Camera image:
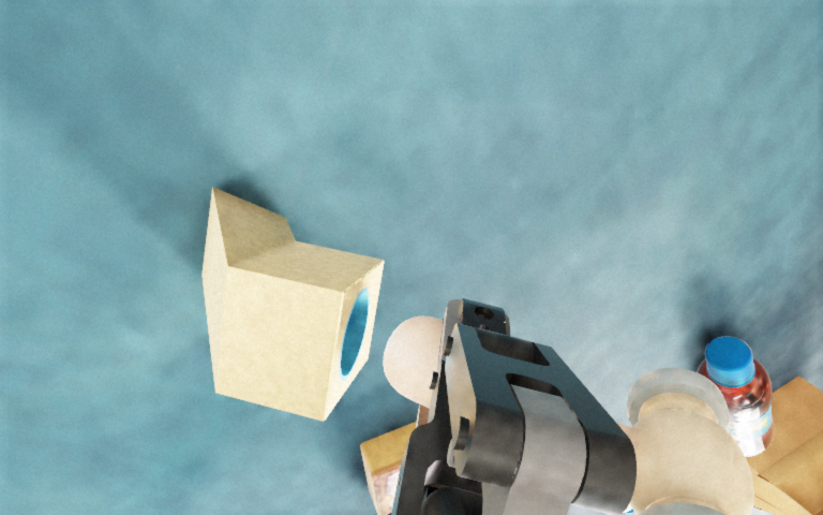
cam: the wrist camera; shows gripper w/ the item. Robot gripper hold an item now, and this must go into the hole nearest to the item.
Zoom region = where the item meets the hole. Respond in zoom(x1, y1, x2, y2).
zoom(290, 240, 450, 400)
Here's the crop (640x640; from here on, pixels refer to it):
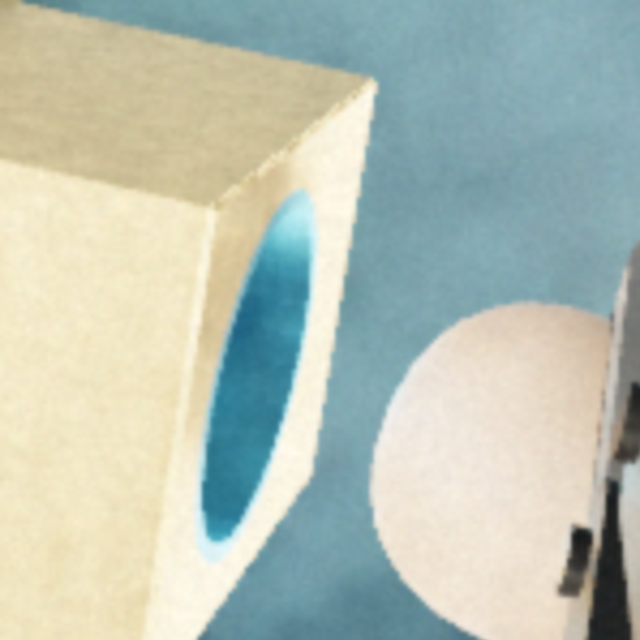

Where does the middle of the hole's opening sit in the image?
[260, 374]

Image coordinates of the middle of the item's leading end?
[395, 408]

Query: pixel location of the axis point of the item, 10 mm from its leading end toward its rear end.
[495, 453]

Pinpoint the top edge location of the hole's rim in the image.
[301, 209]

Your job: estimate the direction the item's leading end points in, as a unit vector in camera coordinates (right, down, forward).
[-0.91, -0.36, 0.22]

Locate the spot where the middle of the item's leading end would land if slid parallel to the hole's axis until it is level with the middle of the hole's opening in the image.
[265, 378]

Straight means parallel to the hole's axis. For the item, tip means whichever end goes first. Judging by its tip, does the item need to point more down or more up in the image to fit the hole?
down

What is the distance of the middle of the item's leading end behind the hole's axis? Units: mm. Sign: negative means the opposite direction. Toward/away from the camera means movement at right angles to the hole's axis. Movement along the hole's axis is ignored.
2.4

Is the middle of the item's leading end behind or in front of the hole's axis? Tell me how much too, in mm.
2.4 mm behind

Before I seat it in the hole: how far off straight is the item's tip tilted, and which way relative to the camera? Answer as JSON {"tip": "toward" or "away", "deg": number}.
{"tip": "away", "deg": 3}

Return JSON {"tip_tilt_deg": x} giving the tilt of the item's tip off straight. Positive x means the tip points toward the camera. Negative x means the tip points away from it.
{"tip_tilt_deg": -3}

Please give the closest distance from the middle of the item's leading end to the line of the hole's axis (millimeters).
2.4
